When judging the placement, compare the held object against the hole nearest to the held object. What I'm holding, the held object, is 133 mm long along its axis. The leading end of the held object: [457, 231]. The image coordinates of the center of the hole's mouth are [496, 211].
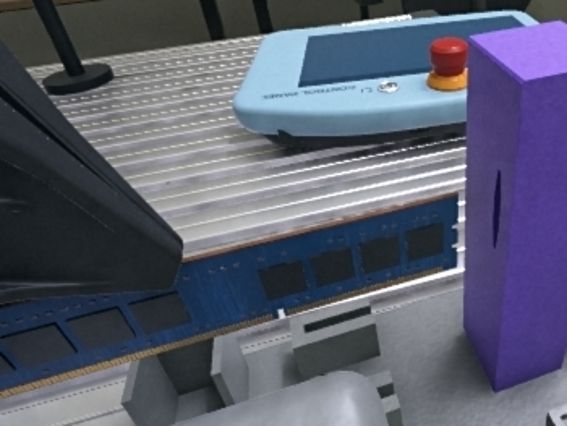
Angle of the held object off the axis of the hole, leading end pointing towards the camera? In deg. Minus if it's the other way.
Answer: 0

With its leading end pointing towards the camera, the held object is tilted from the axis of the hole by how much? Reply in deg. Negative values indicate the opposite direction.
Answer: 0

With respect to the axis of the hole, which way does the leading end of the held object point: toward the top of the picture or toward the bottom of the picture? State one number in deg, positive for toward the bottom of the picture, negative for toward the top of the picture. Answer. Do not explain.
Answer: 0

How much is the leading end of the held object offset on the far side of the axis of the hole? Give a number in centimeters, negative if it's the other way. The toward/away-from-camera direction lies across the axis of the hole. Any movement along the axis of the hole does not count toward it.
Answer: 0.28
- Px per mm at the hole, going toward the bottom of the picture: 3.4
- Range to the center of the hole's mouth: 14.1 cm
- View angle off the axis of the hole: 69°
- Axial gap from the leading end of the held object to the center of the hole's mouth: 1.29 cm
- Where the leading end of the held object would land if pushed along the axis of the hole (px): [496, 221]
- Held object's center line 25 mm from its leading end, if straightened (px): [376, 253]
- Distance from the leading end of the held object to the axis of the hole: 0.39 cm
